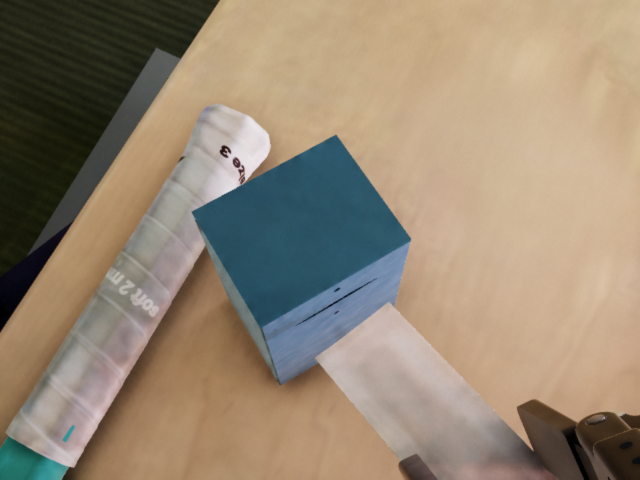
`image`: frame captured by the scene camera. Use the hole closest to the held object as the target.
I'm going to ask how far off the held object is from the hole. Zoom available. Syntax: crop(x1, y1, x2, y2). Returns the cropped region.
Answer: crop(200, 120, 560, 480)
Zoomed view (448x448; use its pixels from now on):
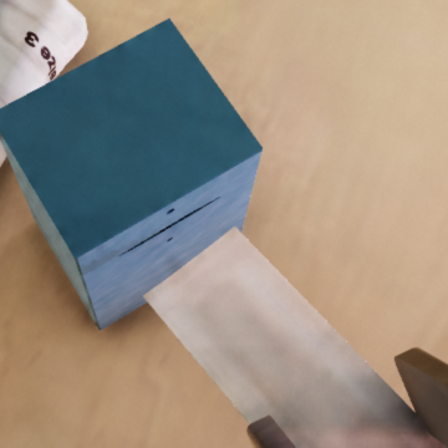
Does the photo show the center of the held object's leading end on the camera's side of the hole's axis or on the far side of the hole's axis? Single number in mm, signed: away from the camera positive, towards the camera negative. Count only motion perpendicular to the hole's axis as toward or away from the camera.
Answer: -3.0
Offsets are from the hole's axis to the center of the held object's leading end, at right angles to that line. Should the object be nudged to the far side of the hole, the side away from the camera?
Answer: Yes
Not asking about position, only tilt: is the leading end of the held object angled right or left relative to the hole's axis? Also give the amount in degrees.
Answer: Left, 8.4 degrees
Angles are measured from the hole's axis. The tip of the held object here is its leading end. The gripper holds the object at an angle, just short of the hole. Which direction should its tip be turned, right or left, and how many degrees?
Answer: Right, 8.4 degrees
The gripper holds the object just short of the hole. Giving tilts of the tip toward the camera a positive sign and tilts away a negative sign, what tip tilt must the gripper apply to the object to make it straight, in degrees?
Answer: +11.9°
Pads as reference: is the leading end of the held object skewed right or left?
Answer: Left
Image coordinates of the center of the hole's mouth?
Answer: [170, 226]
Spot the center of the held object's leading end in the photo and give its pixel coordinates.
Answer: [189, 261]
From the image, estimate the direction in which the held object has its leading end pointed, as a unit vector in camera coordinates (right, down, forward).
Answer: [-0.59, -0.62, 0.52]
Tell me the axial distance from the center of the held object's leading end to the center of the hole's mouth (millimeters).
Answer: 13.3 mm
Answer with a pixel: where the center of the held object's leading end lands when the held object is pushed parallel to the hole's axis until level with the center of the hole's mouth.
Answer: [166, 225]
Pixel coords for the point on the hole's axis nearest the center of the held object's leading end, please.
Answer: [193, 261]
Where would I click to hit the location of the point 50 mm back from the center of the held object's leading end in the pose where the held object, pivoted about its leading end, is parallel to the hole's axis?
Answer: [283, 407]
